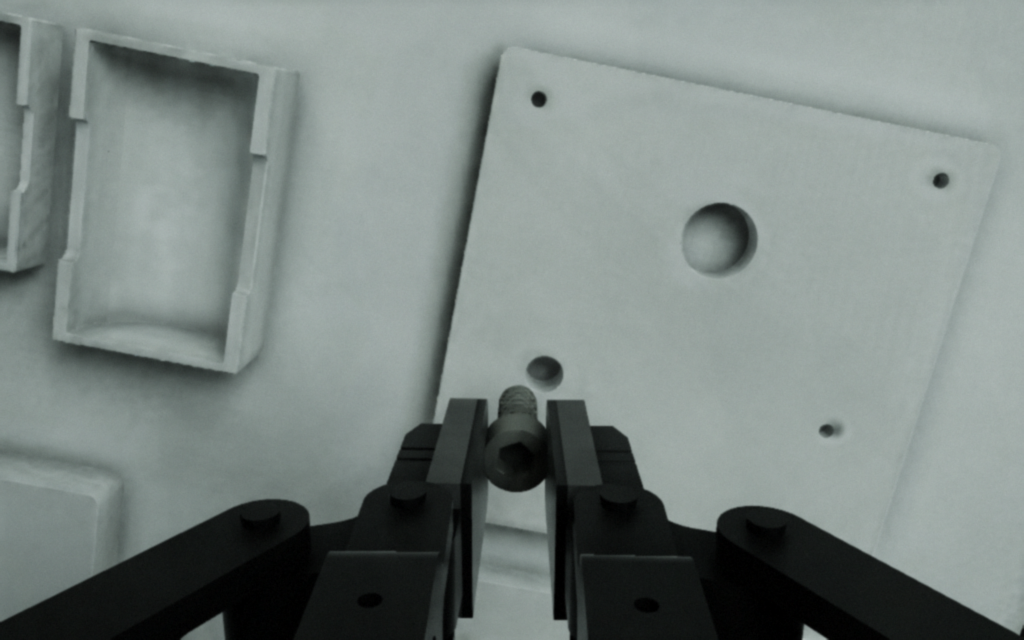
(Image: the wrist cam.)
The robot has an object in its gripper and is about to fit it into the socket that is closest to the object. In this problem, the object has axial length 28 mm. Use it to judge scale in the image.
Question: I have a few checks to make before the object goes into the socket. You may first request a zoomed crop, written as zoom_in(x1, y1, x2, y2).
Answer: zoom_in(440, 310, 610, 480)
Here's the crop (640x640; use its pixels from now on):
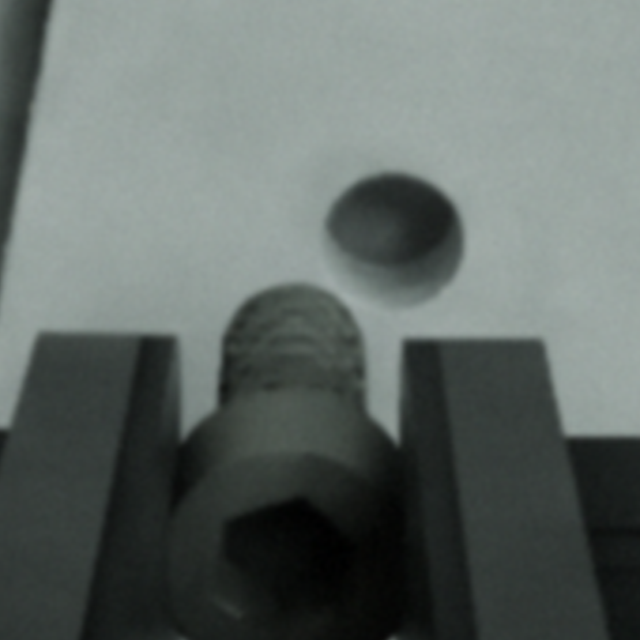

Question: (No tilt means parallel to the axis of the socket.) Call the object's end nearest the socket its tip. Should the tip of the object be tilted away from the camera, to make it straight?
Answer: Yes

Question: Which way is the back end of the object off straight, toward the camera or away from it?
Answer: Away from the camera, by 3°.

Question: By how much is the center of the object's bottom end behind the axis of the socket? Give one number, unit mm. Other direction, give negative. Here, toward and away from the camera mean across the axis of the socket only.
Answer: -0.6

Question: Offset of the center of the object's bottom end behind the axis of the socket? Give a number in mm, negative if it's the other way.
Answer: -0.6

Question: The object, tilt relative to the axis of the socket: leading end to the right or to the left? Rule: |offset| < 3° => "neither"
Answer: neither
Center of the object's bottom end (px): (294, 350)
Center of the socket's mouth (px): (392, 243)
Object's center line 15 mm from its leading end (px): (290, 460)
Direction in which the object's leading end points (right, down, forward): [0.02, -0.28, 0.96]
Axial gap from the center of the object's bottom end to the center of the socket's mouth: 21.3 mm
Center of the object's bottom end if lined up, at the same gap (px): (403, 355)
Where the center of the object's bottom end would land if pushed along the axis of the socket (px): (294, 239)
